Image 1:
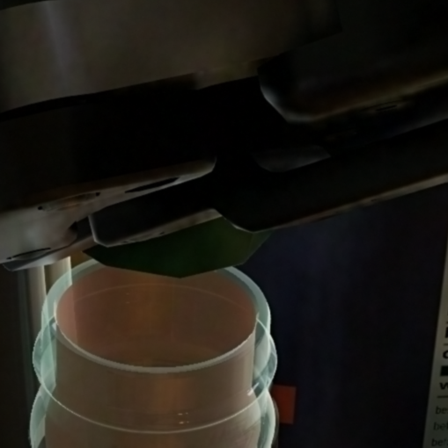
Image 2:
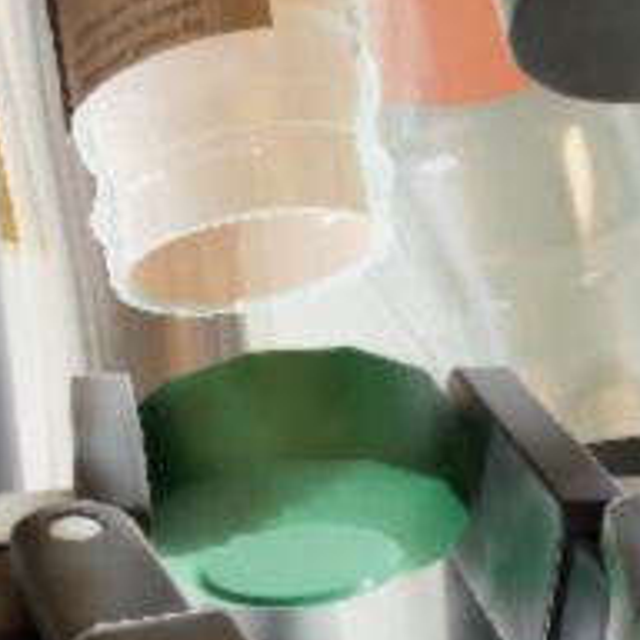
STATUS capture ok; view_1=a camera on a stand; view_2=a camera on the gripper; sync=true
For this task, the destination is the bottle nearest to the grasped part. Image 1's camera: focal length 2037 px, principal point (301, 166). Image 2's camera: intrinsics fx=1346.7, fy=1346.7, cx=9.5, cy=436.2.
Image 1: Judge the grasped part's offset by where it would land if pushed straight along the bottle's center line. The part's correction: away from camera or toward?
Toward the camera.
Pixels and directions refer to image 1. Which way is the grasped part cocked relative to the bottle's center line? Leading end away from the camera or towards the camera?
Away
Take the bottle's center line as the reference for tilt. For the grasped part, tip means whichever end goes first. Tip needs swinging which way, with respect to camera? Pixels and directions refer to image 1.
Toward the camera.
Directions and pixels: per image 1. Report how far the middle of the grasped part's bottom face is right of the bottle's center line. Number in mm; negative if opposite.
-2
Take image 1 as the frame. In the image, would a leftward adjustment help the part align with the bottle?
No
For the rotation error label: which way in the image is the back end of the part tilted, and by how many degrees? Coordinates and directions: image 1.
Right, 11.2°
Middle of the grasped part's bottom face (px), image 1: (146, 180)
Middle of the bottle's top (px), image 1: (156, 307)
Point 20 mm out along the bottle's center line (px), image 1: (160, 194)
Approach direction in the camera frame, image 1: [-0.06, 0.87, 0.49]
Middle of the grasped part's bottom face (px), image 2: (279, 437)
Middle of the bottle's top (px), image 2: (250, 267)
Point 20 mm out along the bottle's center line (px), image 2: (274, 422)
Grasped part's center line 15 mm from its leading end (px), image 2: (294, 549)
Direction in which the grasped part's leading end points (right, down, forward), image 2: [-0.02, -0.87, 0.49]
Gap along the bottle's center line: 21 mm
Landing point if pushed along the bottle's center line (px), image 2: (253, 275)
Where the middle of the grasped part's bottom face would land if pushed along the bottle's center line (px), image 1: (142, 299)
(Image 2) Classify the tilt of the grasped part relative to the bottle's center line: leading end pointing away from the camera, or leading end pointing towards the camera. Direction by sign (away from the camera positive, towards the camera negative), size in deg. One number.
15.6
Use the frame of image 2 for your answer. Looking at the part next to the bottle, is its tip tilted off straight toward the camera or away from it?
Its tip is tilted off away from the camera.
